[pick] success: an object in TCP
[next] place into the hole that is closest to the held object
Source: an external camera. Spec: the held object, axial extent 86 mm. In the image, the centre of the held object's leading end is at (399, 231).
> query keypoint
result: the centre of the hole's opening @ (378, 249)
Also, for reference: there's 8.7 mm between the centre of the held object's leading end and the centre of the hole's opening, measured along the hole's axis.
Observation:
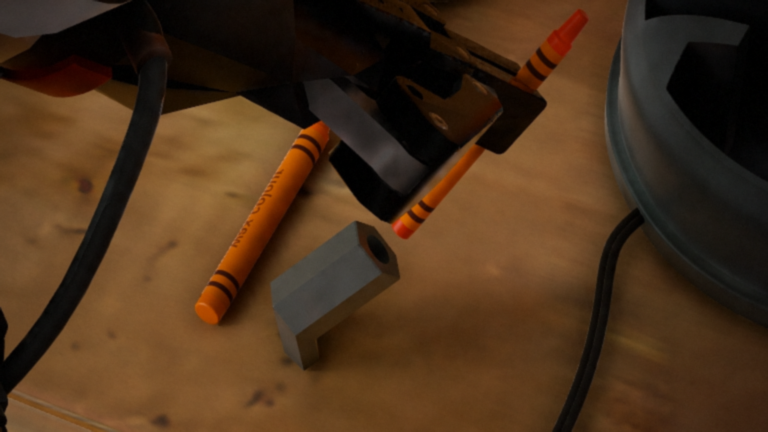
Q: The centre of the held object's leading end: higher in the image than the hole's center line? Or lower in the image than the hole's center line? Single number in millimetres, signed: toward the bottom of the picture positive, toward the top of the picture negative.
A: -0.6
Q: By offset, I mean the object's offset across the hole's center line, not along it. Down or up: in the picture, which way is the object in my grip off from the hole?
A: up
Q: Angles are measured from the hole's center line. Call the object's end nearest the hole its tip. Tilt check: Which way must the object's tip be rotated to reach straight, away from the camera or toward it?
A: The tip must be rotated 3° toward the camera.
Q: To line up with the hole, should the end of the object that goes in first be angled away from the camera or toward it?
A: toward
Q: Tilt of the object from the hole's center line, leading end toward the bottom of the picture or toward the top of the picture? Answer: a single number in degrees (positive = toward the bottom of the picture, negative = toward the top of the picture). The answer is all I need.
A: 13
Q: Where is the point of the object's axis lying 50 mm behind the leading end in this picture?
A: (504, 108)
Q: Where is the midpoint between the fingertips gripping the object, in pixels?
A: (511, 111)
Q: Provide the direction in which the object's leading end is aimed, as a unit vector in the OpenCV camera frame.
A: [-0.60, 0.71, 0.37]
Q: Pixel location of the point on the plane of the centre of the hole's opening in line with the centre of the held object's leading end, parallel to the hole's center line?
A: (377, 247)
